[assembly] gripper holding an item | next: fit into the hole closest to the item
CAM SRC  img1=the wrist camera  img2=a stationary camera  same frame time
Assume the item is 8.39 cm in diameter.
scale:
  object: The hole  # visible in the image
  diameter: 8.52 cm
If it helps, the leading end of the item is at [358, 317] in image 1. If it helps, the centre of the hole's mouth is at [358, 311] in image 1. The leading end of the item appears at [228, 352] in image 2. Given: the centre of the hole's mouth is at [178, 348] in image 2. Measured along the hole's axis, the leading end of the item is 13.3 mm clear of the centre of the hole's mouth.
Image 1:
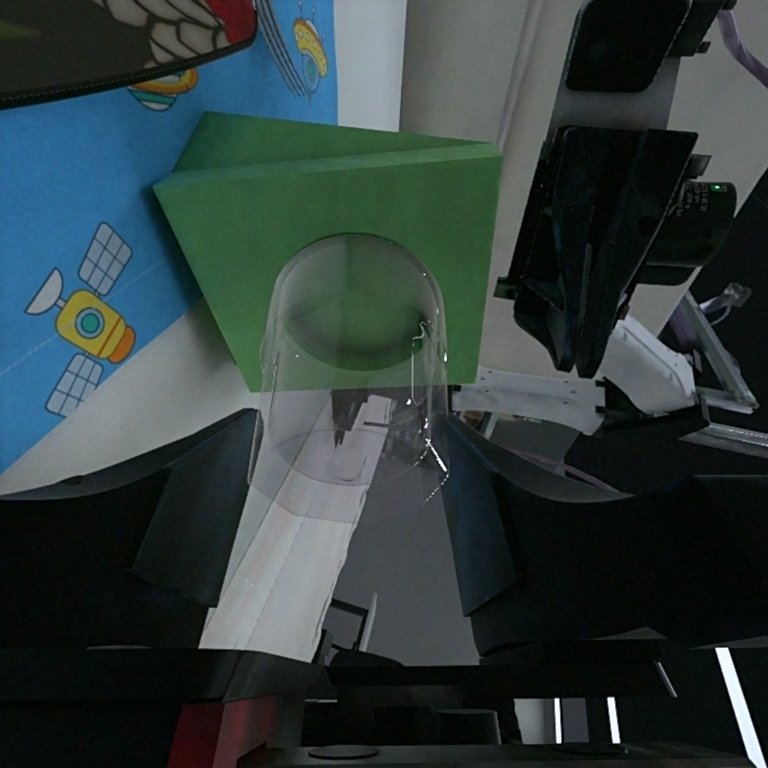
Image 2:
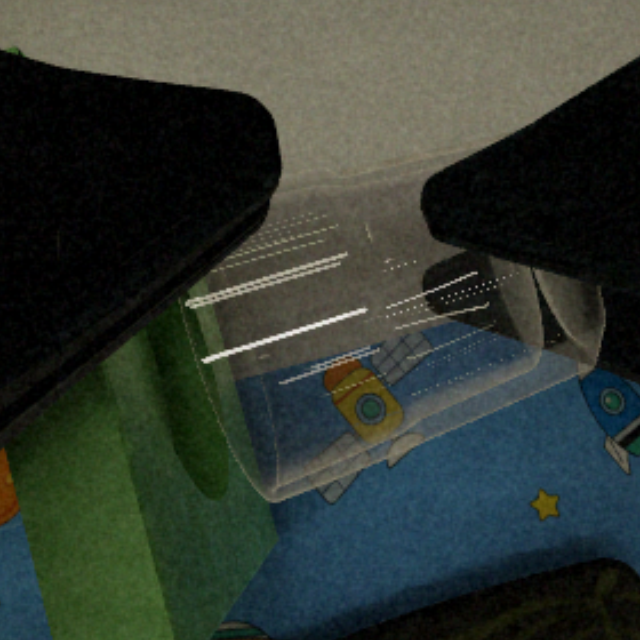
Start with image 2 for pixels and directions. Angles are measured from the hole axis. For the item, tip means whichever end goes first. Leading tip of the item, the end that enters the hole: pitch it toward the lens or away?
Toward the lens

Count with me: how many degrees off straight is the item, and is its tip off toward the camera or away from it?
2 degrees, away from the camera.

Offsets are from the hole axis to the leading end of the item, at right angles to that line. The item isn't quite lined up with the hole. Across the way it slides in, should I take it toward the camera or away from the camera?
away

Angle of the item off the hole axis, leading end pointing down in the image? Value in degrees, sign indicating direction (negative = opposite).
+1

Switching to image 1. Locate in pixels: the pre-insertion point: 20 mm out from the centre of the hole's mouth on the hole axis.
[355, 334]

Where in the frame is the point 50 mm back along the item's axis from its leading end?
[353, 389]

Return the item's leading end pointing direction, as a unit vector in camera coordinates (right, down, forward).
[-0.01, -0.71, 0.71]

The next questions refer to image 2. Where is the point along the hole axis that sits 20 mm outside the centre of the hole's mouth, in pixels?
[248, 327]

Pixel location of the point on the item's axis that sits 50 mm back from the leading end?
[405, 295]

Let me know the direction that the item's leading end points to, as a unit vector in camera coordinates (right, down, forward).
[-0.95, 0.30, 0.07]

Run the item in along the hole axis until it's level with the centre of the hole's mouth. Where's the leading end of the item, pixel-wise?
[181, 366]

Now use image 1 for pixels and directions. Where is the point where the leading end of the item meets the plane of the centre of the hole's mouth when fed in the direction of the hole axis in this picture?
[360, 303]
